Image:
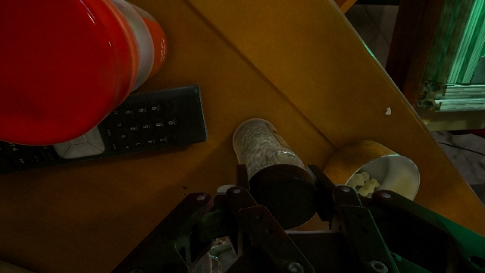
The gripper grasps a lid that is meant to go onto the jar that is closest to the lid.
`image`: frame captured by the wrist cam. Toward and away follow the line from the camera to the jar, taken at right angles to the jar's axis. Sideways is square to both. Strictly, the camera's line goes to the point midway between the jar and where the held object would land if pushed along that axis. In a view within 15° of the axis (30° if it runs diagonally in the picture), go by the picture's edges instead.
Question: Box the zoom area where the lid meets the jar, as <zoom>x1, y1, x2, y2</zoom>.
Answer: <zoom>220, 150, 330, 260</zoom>
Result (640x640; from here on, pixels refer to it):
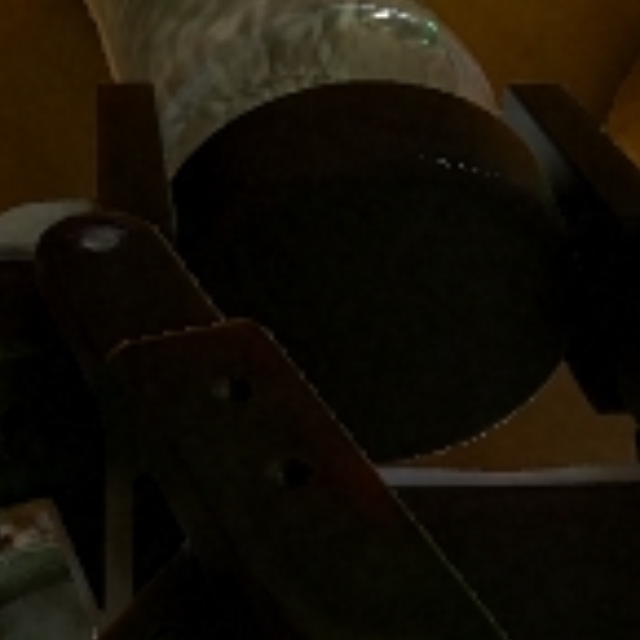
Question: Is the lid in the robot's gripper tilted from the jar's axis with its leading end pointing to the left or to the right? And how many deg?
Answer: right, 10°
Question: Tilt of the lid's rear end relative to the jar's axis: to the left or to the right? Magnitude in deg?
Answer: left, 10°
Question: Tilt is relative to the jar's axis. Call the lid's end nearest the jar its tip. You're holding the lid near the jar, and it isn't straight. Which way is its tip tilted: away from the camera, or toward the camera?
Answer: toward
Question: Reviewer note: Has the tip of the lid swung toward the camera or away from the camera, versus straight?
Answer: The tip has swung 3° toward the camera.
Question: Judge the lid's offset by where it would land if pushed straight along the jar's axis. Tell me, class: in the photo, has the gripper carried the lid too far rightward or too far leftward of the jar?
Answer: It has carried it too far leftward.
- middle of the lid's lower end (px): (350, 240)
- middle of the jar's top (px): (329, 175)
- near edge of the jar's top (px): (256, 34)
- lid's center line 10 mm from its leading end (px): (365, 306)
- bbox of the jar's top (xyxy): [149, 11, 503, 323]
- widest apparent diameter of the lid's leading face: 403 px
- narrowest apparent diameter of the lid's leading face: 298 px
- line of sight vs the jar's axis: 37°
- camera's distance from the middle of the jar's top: 17.2 cm
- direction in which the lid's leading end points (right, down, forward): [-0.03, -0.50, 0.87]
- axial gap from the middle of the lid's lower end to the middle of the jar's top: 12 mm
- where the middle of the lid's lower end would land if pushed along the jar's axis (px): (319, 179)
